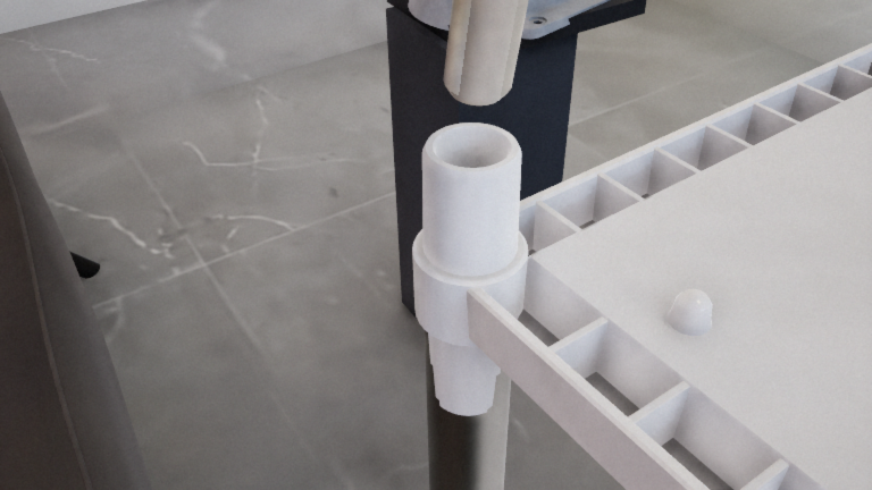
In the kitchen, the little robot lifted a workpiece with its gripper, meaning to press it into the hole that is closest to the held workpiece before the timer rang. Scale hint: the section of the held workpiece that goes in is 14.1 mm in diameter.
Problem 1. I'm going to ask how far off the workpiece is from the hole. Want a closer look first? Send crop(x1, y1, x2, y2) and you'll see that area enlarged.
crop(360, 10, 620, 270)
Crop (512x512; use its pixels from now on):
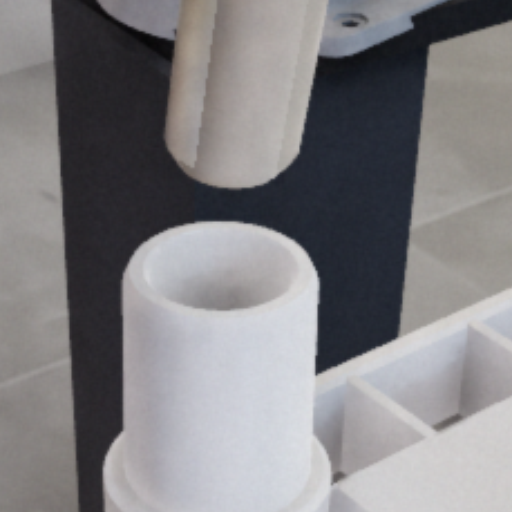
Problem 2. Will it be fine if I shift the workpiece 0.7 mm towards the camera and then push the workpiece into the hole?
Not yet. That move goes the wrong way. Tilt the workpiece's back end 6° left, pivoting on its lower end. Shift the workpiece 0.7 mm away from the camera. Then push it straight in.
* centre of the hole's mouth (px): [220, 267]
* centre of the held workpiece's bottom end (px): [225, 162]
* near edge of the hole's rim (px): [219, 309]
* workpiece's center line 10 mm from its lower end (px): [238, 67]
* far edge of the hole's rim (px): [221, 229]
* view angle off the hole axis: 58°
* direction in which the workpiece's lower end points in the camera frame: [-0.09, 0.76, 0.65]
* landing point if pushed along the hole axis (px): [223, 271]
